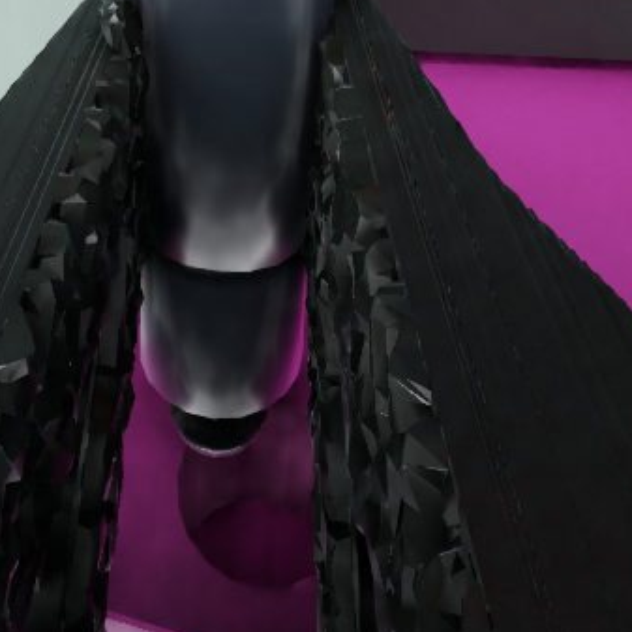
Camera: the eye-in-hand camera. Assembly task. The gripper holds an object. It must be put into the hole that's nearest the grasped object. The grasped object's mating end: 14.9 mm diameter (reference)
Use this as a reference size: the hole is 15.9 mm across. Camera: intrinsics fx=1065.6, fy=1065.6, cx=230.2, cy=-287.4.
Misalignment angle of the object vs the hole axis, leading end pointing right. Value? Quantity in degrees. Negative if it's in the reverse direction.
1

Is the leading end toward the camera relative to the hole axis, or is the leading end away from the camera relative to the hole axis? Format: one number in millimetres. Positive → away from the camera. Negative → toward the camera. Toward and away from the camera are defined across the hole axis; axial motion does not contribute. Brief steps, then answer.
Leading end at [218, 418], hole at [264, 486]
Gap along the axis ≈ 2.7 mm
Pushed straight in, it lands at [217, 435]
Its miss has a component of 45.4 px away from the camera
Scale that way ≈ 11.31 px/mm
Offset = 45.4 / 11.31 = 4.0 mm
Answer: 4.0

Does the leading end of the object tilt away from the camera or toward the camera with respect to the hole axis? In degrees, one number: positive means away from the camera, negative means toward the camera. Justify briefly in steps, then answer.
Leading end at [218, 418]
30 mm back along its center line: [227, 147]
If it were straight, that would be at [231, 190]
The difference has a component of 45.8 px away from the camera
At about 9.62 px/mm, that's 45.8 / 9.62 = 4.8 mm
Its tail end leans asin(4.8 / 30) = 9° that way, so its leading end points toward the camera
Answer: -9

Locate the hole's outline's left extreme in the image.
[177, 476]

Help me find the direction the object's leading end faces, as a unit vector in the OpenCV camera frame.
[-0.03, 0.96, 0.27]

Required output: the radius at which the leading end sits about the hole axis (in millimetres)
6.2
